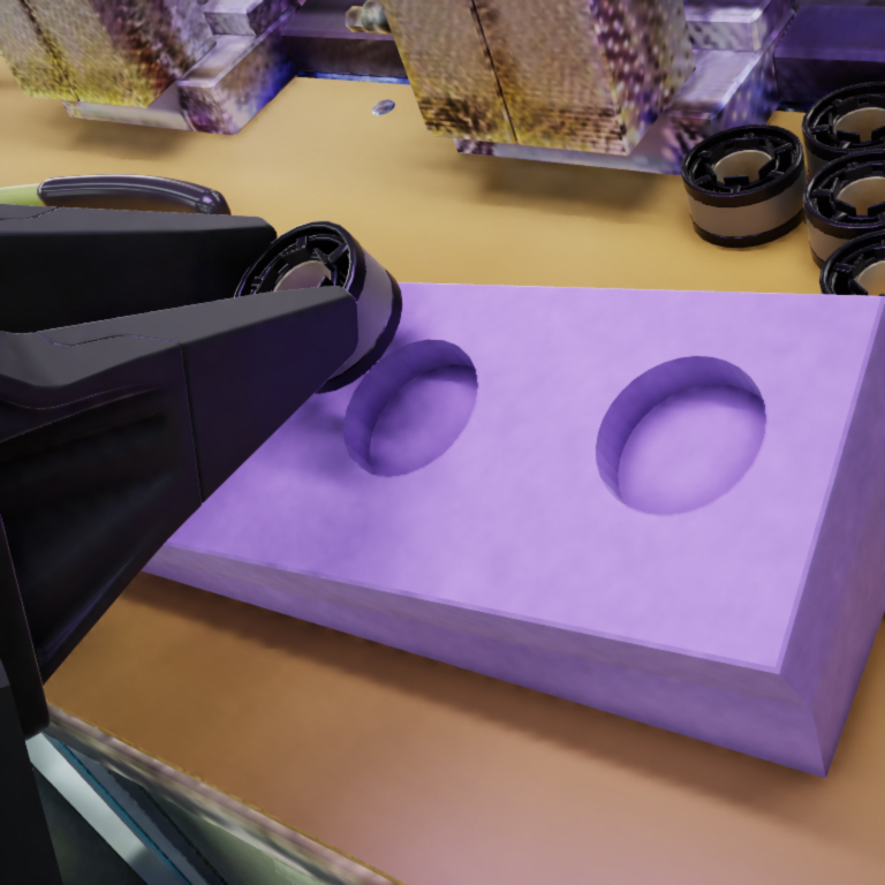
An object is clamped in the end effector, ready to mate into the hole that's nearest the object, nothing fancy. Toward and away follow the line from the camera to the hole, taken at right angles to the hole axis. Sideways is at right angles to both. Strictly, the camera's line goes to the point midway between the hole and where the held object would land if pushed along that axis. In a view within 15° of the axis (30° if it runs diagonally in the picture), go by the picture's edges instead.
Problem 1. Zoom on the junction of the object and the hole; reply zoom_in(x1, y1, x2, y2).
zoom_in(170, 160, 530, 520)
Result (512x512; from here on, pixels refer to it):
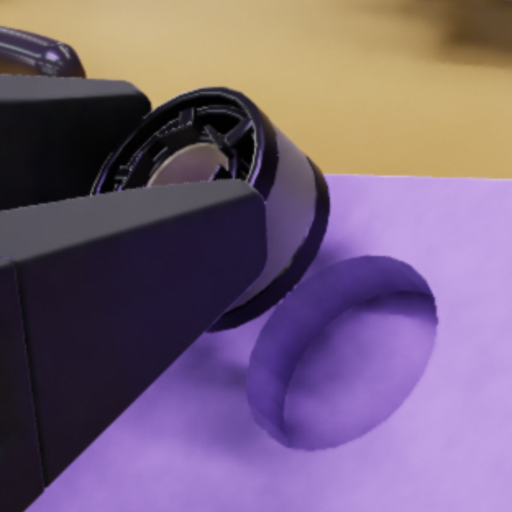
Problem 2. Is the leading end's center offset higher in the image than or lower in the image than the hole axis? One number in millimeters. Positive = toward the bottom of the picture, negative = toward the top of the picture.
-1.6
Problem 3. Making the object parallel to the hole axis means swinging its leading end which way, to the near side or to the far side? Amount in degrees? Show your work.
Leading end at (241, 239)
10 mm back along its center line: (192, 195)
If it were straight, that would be at (193, 194)
The difference has a component of 0.6 px to the far side
At about 5.37 px/mm, that's 0.6 / 5.37 = 0.1 mm
Its back end leans asin(0.1 / 10) = 1° that way, so its leading end points to the near side
Answer: far side, 1 degree
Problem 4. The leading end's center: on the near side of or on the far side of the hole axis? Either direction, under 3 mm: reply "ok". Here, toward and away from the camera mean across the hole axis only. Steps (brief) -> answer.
Leading end at (241, 239), hole at (339, 350)
Gap along the axis ≈ 11.5 mm
Pushed straight in, it lands at (292, 288)
Its miss has a component of 77.4 px to the far side
Scale that way ≈ 5.62 px/mm
Offset = 77.4 / 5.62 = 13.8 mm
Answer: far side
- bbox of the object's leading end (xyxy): [156, 150, 330, 332]
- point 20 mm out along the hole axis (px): (247, 265)
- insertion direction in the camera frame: [0.50, 0.46, 0.73]
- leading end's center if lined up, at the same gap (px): (288, 302)
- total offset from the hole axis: 13.9 mm
